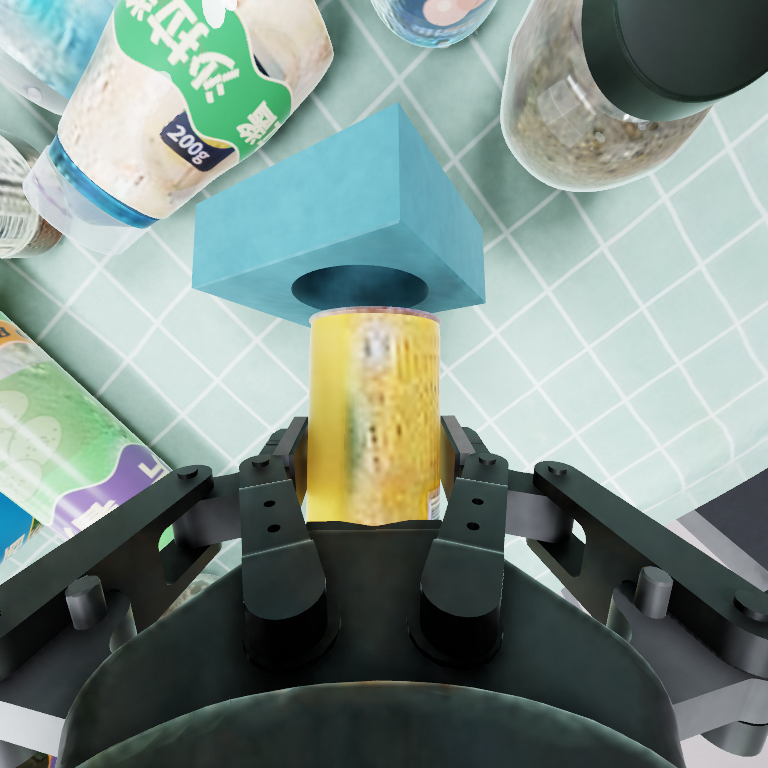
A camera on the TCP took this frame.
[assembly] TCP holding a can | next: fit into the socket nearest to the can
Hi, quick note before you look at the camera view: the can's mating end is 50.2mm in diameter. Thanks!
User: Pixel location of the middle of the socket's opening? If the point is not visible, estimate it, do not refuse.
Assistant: (360, 294)
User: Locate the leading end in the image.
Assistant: (375, 320)
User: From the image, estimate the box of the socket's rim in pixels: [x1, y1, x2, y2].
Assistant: [291, 264, 428, 314]
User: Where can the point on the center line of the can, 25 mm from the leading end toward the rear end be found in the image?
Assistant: (374, 385)
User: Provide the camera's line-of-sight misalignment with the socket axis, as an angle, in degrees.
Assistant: 70
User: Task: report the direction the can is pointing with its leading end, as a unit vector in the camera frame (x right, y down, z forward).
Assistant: [0.01, -1.00, 0.03]
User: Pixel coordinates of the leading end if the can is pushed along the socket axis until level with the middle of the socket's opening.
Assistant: (375, 295)
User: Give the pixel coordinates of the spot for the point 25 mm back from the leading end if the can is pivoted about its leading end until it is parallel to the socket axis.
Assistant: (376, 385)
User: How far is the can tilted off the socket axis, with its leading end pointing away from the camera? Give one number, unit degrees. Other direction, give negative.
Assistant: -6
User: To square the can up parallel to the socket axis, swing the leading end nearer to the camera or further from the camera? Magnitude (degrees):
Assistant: 6° further
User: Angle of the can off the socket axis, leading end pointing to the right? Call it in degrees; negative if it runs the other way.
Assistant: 1
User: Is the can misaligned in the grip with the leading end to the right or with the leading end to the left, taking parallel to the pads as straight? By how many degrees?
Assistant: 1° right
